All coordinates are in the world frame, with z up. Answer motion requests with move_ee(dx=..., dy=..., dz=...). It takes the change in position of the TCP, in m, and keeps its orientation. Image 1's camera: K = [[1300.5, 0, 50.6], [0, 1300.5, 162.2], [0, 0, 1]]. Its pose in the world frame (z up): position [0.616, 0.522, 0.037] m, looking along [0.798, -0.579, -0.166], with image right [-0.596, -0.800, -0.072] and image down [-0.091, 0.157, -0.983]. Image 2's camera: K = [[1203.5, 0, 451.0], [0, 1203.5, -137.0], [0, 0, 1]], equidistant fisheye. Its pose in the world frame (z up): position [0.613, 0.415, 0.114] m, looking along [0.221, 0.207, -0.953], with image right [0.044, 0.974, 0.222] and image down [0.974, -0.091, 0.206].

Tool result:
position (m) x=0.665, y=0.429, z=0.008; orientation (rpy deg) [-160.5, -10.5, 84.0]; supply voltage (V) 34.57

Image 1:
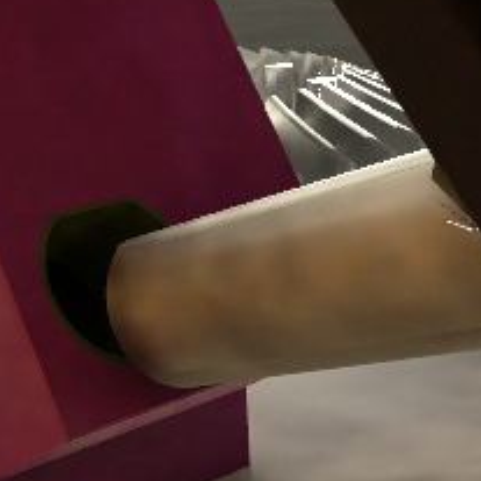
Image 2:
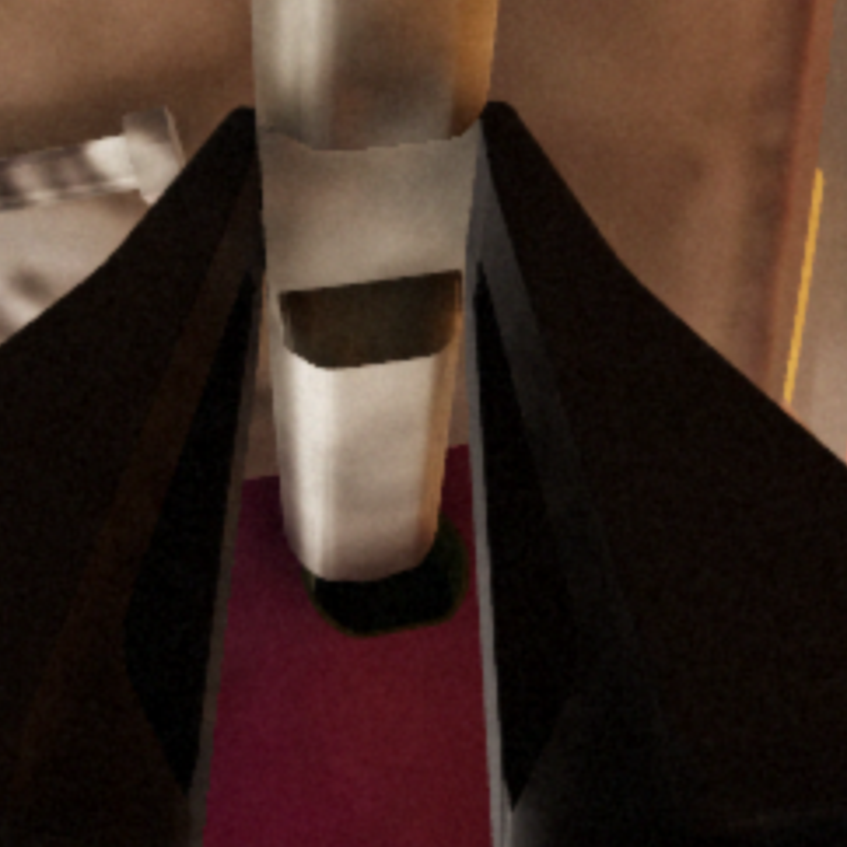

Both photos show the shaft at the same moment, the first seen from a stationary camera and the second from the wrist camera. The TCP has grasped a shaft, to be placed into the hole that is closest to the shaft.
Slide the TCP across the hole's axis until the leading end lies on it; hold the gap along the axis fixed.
move_ee(dx=0.003, dy=0.003, dz=0.005)
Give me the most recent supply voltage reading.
34.57 V
